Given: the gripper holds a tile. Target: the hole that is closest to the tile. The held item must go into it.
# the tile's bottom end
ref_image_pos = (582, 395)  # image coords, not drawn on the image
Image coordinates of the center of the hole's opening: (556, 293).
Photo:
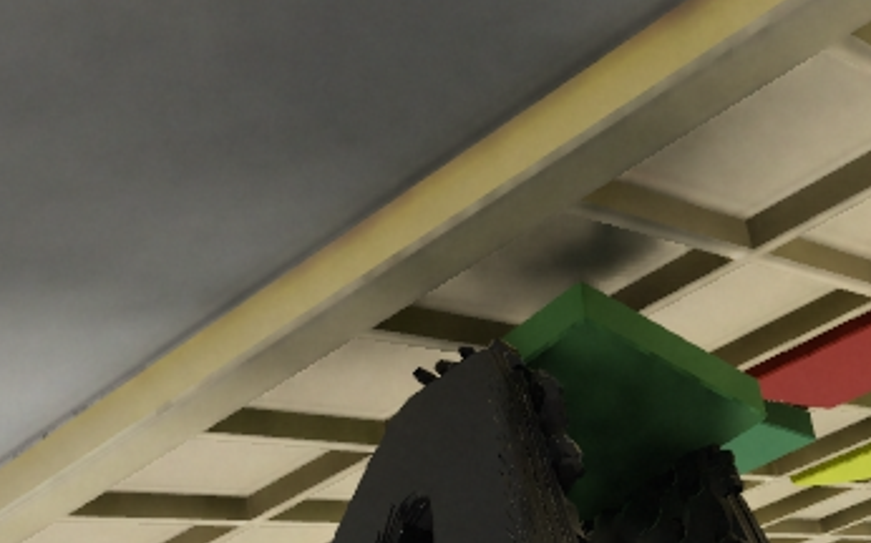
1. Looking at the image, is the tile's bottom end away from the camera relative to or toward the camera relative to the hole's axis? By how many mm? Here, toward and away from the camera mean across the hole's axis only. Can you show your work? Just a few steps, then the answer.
Leading end at (582, 395), hole at (556, 293)
Gap along the axis ≈ 11.5 mm
Pushed straight in, it lands at (558, 292)
Its miss has a component of 0.1 px toward the camera
Scale that way ≈ 3.64 px/mm
Offset = 0.1 / 3.64 = 0.0 mm
Answer: 0.0 mm
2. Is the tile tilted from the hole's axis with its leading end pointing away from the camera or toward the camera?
away
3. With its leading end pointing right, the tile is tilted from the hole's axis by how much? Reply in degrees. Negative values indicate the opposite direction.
5
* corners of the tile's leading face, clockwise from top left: (399, 411), (580, 277), (761, 380), (584, 492)
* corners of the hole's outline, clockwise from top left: (368, 328), (561, 209), (736, 258), (552, 358)
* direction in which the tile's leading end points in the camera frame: [-0.11, -0.74, 0.67]
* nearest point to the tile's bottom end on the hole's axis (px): (580, 396)
